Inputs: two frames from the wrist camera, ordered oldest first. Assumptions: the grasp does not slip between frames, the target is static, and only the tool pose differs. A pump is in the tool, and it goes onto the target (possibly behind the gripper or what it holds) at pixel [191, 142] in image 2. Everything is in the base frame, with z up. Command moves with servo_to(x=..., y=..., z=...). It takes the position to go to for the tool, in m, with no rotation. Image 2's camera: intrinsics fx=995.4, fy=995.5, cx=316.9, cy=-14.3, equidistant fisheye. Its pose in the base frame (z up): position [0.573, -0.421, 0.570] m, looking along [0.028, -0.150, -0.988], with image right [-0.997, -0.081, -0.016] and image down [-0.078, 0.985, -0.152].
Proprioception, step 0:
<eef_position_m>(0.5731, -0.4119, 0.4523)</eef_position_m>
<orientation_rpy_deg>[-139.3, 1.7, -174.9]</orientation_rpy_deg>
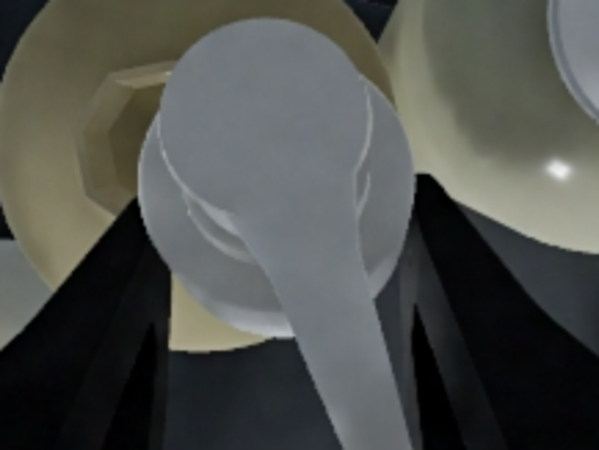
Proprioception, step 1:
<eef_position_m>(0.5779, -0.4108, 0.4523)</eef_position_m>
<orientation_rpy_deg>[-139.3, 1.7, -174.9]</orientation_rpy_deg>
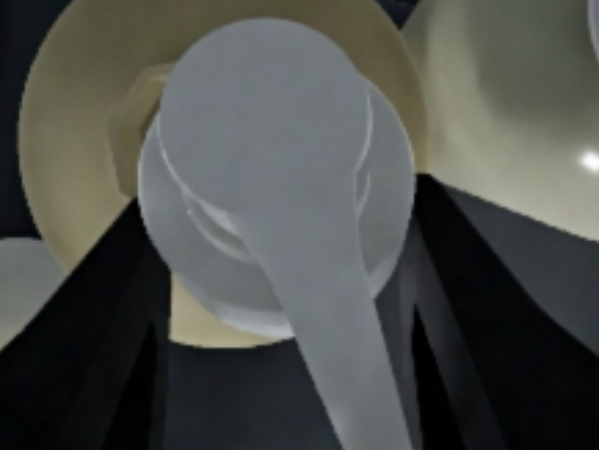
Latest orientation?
[-139.3, 1.7, -174.9]
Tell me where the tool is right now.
(0.5779, -0.4108, 0.4523)
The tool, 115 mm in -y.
servo_to(x=0.5779, y=-0.5258, z=0.4523)
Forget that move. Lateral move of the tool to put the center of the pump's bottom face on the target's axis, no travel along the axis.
servo_to(x=0.5917, y=-0.4187, z=0.4523)
